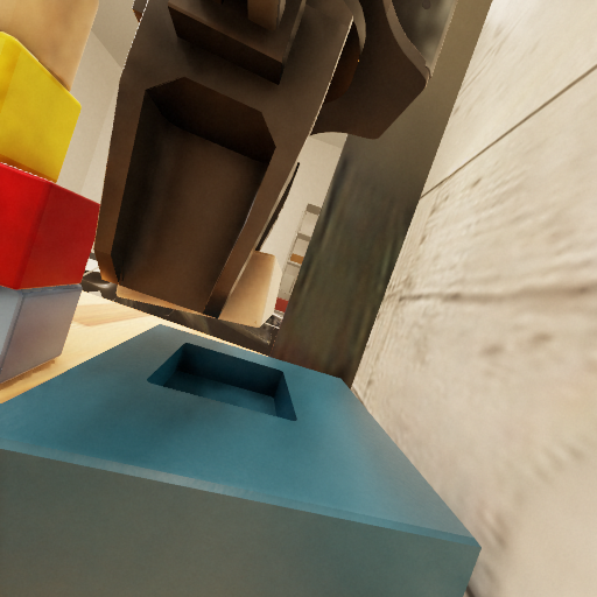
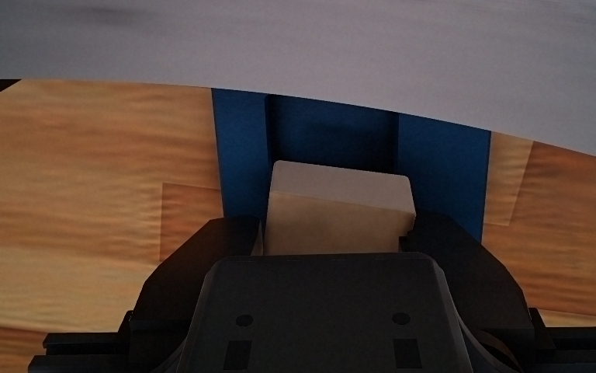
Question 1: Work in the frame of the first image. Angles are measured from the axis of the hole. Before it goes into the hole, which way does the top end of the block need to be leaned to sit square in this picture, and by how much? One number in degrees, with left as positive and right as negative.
-6.8°
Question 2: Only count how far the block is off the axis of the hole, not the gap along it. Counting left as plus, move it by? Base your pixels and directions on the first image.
-10 mm
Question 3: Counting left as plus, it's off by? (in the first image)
10 mm
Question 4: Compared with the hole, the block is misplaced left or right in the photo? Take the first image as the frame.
Left
